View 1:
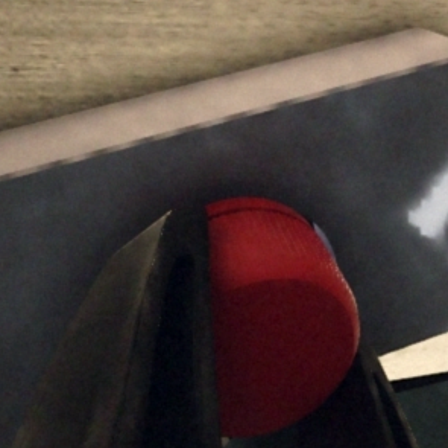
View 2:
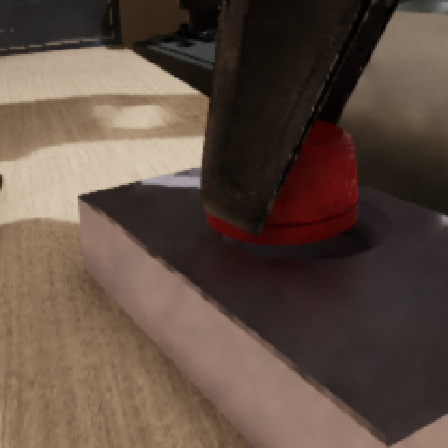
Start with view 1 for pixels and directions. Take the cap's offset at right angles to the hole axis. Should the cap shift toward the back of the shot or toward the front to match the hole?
Toward the back

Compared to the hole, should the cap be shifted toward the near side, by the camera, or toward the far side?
Toward the far side, 6.1 mm.

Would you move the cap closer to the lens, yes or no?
No
